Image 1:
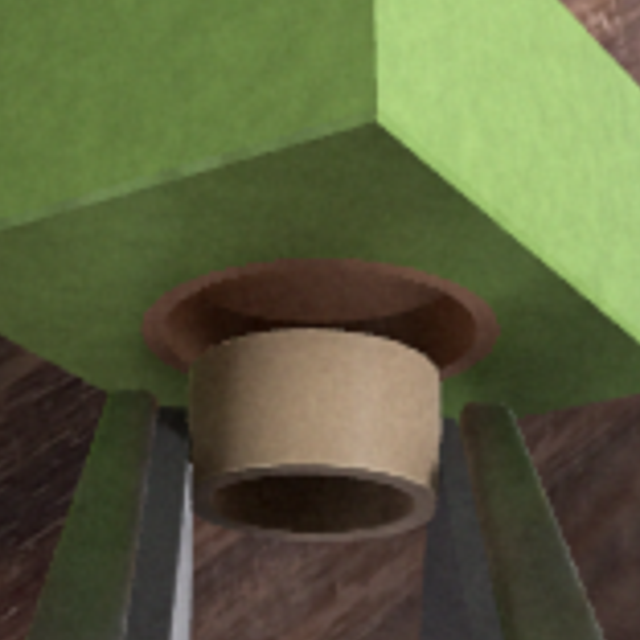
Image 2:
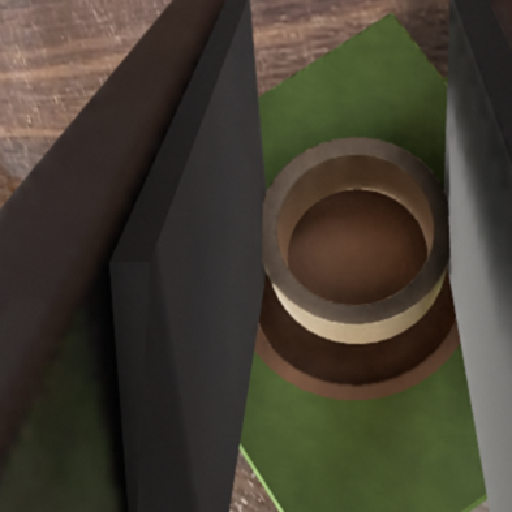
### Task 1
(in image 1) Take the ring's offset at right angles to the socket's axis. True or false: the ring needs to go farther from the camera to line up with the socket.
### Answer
False
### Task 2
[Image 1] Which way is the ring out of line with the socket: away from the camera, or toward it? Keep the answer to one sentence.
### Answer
It is out of line away from the camera.
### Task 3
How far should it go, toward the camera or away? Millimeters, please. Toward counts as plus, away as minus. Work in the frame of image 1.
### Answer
+1.6 mm
